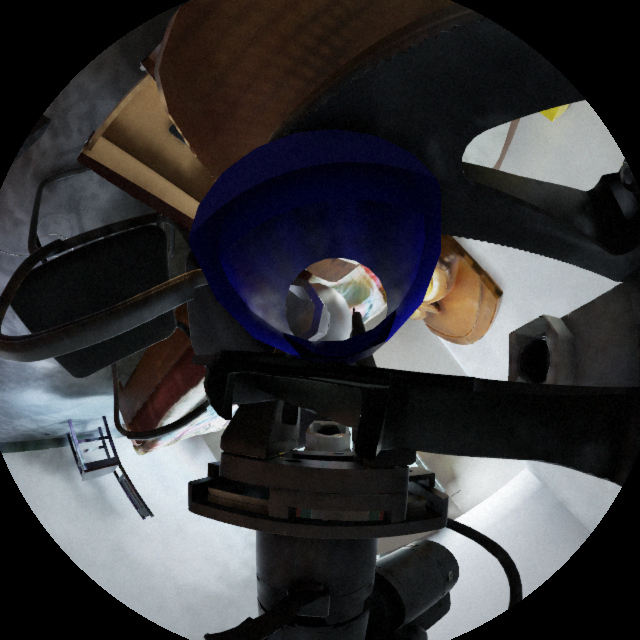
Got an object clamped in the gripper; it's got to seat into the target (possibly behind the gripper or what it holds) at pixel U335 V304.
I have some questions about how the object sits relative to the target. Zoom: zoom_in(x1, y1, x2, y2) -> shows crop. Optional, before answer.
zoom_in(210, 190, 500, 480)
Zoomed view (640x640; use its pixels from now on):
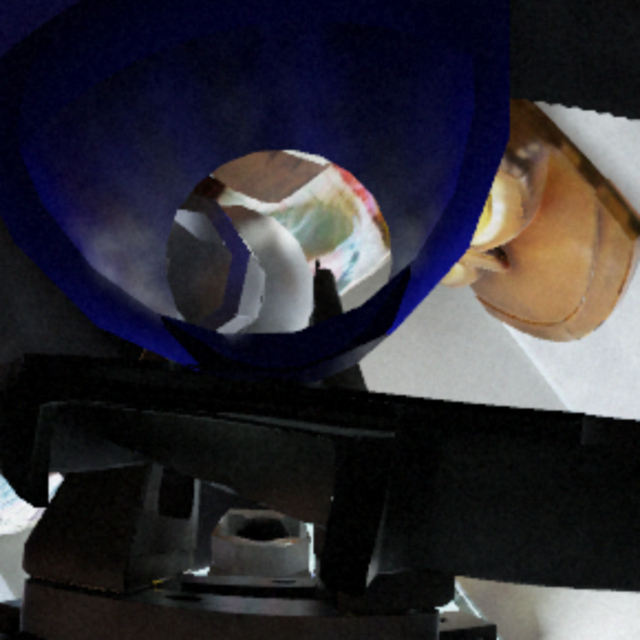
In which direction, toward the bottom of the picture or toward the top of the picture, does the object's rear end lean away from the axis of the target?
Up
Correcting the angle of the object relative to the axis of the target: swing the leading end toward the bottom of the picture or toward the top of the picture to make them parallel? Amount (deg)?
Up, 8.7°
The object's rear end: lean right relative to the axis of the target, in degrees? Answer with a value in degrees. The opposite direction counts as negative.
-0.1
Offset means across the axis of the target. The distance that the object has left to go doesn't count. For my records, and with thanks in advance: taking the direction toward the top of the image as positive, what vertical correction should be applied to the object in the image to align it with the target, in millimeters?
-1.1 mm
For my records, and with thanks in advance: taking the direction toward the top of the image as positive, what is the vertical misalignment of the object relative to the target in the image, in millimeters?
+1.1 mm
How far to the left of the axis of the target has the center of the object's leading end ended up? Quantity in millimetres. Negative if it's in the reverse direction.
9.4
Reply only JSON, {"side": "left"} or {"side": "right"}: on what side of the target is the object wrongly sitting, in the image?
{"side": "left"}
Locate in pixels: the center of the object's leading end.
(167, 268)
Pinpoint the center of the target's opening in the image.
(276, 252)
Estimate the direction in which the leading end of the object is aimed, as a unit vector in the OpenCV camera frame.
[-0.12, -0.07, -0.99]
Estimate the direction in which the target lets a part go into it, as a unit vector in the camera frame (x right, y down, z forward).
[-0.12, -0.22, -0.97]
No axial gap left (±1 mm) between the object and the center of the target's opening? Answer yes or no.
No
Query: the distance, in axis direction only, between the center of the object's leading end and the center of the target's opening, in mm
7.2 mm
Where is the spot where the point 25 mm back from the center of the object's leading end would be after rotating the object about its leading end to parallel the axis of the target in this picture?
(217, 317)
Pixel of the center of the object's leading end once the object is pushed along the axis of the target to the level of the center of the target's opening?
(141, 242)
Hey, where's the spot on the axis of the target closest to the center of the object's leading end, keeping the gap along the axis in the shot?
(282, 277)
